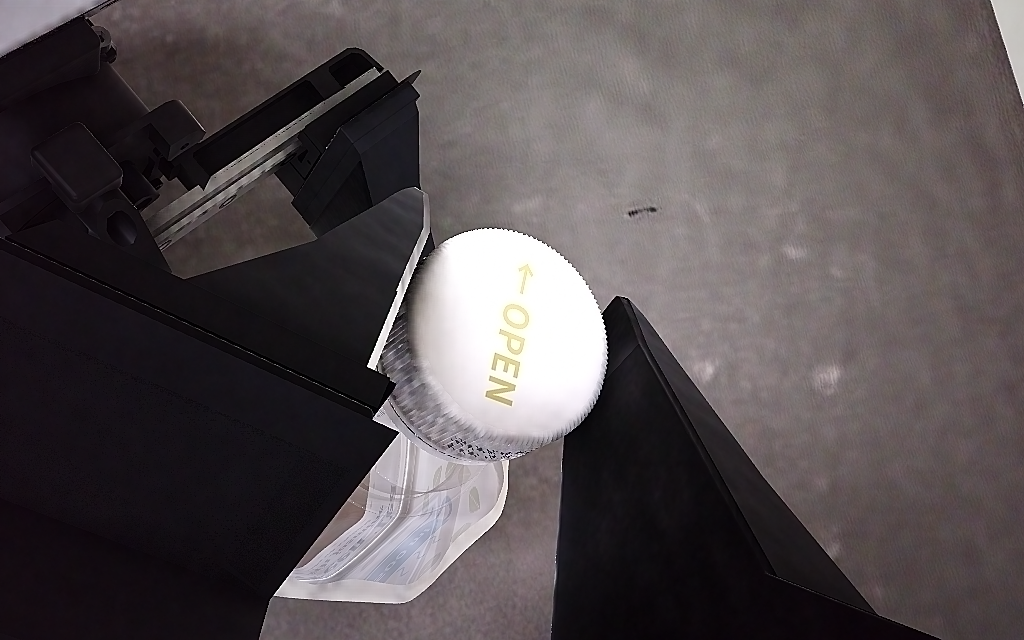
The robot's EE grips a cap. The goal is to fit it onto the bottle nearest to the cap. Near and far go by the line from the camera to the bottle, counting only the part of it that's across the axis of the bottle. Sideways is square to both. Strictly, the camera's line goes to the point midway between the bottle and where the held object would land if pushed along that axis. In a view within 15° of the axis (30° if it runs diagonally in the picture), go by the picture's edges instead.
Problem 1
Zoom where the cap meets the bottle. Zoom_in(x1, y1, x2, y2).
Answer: zoom_in(270, 120, 650, 500)
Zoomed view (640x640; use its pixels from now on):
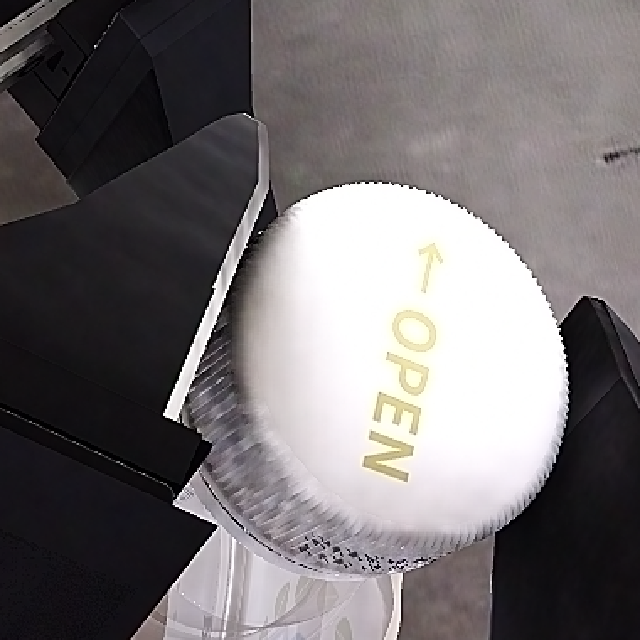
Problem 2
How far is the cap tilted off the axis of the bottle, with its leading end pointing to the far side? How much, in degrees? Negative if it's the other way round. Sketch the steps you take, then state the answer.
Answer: If it were straight, the cap would be seen about 22° from end-on
It's seen about 29° from end-on
Its back end leans 29 - 22 = 7° to the far side, so its leading end points to the near side
Answer: -7
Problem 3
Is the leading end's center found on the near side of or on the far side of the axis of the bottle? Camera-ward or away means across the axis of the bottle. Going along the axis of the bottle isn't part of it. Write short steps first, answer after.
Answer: Leading end at [331, 407], bottle at [269, 483]
Gap along the axis ≈ 5.5 mm
Pushed straight on, it lands at [310, 417]
Its miss has a component of 63.6 px to the far side
Scale that way ≈ 10.74 px/mm
Offset = 63.6 / 10.74 = 5.9 mm
Answer: Far side
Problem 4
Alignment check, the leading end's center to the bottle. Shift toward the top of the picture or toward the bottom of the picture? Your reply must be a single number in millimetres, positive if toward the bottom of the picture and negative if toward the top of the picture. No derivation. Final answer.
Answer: 3.8
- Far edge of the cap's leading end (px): [464, 351]
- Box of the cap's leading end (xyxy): [164, 243, 483, 581]
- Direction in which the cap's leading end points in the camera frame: [-0.46, 0.30, 0.84]
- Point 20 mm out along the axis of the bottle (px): [351, 451]
